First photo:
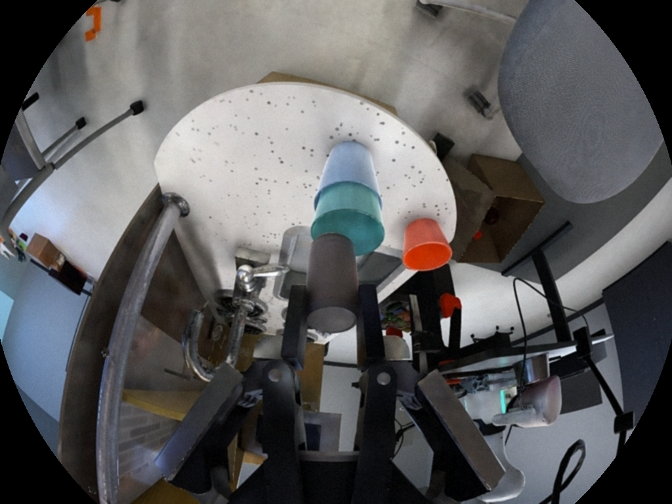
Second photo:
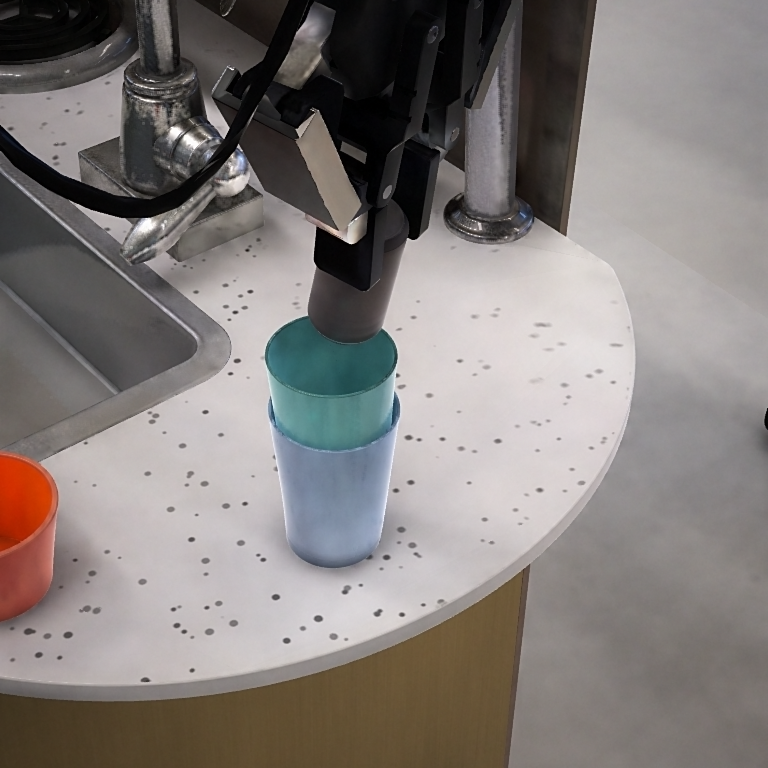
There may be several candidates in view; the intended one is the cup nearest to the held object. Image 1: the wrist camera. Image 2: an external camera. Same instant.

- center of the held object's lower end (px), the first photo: [332, 247]
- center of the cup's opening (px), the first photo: [347, 235]
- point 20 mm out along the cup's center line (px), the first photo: [346, 261]
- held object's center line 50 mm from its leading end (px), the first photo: [332, 314]
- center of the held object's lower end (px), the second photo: [344, 319]
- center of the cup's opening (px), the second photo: [331, 354]
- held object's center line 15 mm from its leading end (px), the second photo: [351, 292]
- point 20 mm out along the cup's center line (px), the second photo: [331, 309]
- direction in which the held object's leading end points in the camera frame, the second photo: [-0.18, 0.62, 0.77]
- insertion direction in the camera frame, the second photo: [-0.01, 0.77, 0.64]
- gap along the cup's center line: 10 mm
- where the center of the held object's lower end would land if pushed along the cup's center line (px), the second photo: [344, 340]
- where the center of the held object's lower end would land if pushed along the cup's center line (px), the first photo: [333, 235]
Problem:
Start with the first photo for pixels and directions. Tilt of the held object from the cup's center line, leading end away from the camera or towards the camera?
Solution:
away
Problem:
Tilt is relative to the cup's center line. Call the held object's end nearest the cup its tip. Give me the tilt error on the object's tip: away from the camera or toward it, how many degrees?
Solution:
Away from the camera, 14.3°
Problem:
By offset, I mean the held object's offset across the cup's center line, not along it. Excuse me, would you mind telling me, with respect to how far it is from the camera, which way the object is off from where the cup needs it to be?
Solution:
Too far from the camera
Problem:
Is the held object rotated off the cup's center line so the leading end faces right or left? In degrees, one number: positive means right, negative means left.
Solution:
-3.8
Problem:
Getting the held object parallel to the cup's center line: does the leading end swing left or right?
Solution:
right
